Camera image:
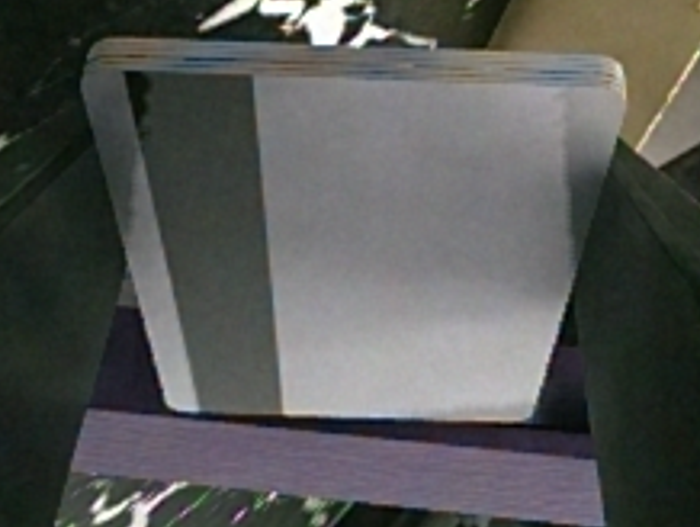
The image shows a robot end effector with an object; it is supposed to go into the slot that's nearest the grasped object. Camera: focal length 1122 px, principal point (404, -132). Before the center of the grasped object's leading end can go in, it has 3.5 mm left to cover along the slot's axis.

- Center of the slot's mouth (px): (434, 394)
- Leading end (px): (350, 403)
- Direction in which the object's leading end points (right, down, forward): [-0.04, 0.72, 0.69]
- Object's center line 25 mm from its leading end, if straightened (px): (336, 347)
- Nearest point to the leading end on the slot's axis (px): (434, 387)
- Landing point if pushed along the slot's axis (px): (352, 410)
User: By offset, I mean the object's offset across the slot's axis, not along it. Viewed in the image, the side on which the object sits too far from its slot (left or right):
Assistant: Left
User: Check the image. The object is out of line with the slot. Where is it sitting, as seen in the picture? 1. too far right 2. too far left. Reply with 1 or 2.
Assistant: 2
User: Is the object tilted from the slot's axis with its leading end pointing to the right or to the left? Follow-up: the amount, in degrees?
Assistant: 6 deg left
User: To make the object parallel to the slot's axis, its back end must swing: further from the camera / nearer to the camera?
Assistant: Nearer
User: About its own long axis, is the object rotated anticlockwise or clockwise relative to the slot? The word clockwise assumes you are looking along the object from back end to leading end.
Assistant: Anticlockwise
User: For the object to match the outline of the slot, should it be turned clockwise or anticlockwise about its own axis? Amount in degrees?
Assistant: 5 deg clockwise
